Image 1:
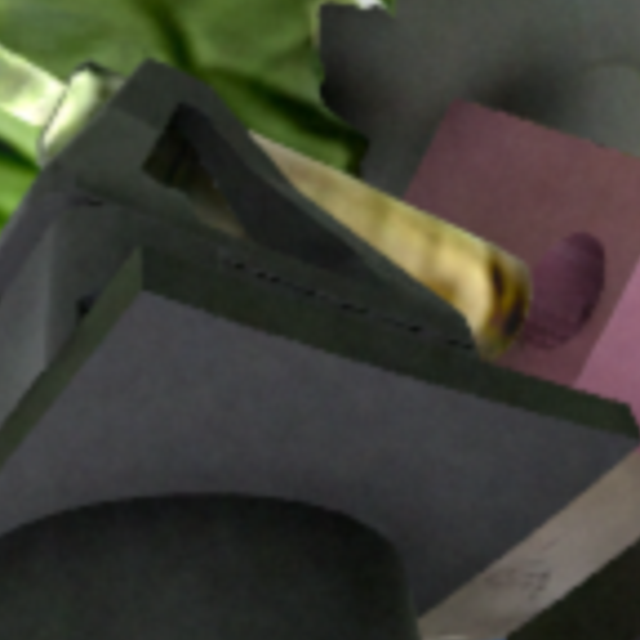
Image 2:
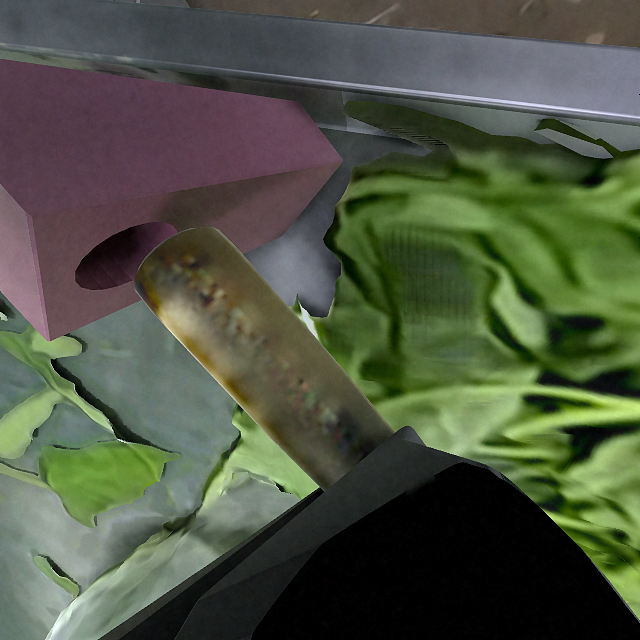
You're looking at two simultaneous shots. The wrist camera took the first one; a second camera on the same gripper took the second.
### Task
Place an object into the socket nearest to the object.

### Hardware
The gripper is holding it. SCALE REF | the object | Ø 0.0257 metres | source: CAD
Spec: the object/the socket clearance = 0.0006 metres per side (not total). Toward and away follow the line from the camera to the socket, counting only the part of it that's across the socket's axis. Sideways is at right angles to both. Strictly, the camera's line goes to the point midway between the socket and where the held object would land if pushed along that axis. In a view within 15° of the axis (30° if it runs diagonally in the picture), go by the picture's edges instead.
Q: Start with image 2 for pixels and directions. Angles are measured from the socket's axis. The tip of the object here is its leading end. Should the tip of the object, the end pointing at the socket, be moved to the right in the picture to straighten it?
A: Yes

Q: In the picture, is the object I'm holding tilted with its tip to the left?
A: Yes
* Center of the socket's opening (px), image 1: (562, 291)
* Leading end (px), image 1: (501, 315)

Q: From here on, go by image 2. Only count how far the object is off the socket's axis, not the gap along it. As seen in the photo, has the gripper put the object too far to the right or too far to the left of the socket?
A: It has put it too far to the right.

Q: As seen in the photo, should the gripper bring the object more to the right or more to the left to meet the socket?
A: It should bring it more to the left.

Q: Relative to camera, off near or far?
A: Near

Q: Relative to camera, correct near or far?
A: Far
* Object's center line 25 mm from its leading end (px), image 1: (404, 273)
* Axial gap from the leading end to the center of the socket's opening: 8.4 mm
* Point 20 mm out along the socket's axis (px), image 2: (182, 315)
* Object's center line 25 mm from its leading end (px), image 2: (242, 329)
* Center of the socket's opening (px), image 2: (132, 257)
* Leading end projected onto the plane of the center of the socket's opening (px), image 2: (152, 228)
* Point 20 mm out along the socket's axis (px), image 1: (489, 256)
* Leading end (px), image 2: (175, 255)
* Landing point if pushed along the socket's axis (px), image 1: (530, 329)

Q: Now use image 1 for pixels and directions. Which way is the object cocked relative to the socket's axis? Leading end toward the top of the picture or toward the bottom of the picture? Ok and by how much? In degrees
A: Up, 1 degree
